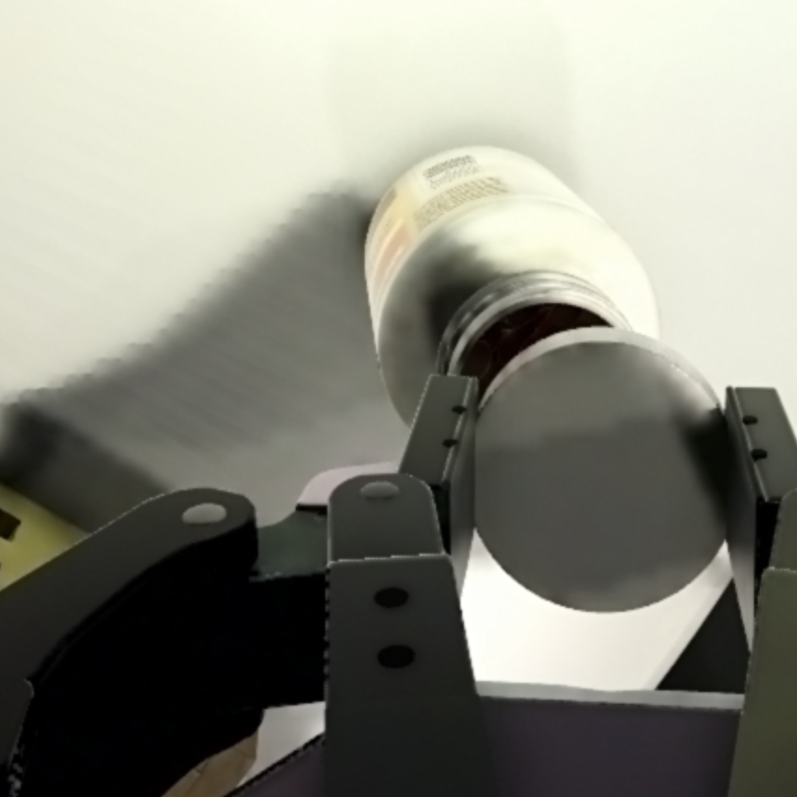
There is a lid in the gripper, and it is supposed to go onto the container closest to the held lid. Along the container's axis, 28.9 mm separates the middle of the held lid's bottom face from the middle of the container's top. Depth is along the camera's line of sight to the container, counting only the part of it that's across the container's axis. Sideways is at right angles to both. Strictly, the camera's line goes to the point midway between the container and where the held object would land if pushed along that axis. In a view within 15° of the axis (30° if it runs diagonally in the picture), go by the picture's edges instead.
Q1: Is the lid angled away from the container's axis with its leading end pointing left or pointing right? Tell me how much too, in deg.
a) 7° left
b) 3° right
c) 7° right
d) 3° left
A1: c
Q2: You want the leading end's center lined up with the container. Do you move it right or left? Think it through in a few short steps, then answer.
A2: Leading end at (600, 457), container at (548, 388)
Gap along the axis ≈ 28.9 mm
Pushed straight on, it lands at (561, 388)
Its miss has a component of 11.2 px right
Scale that way ≈ 5.73 px/mm
Offset = 11.2 / 5.73 = 2.0 mm
Answer: Left
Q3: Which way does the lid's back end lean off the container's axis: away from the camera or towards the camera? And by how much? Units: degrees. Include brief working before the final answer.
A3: Leading end at (600, 457)
10 mm back along its center line: (600, 475)
If it were straight, that would be at (616, 486)
The difference has a component of 15.7 px towards the camera
At about 6.3 px/mm, that's 15.7 / 6.3 = 2.5 mm
Its back end leans asin(2.5 / 10) = 14° that way, so its leading end points away from the camera
Answer: Towards, 14°
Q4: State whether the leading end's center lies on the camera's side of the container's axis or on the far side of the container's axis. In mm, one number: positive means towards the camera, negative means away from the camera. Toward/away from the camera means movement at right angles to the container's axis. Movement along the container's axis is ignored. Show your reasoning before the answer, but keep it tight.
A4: Leading end at (600, 457), container at (548, 388)
Gap along the axis ≈ 28.9 mm
Pushed straight on, it lands at (561, 388)
Its miss has a component of 5.8 px away from the camera
Scale that way ≈ 5.31 px/mm
Offset = 5.8 / 5.31 = 1.1 mm
Answer: -1.1
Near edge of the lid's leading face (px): (540, 340)
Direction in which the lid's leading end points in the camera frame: [0.08, -0.04, 1.00]
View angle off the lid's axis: 15°
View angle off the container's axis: 24°
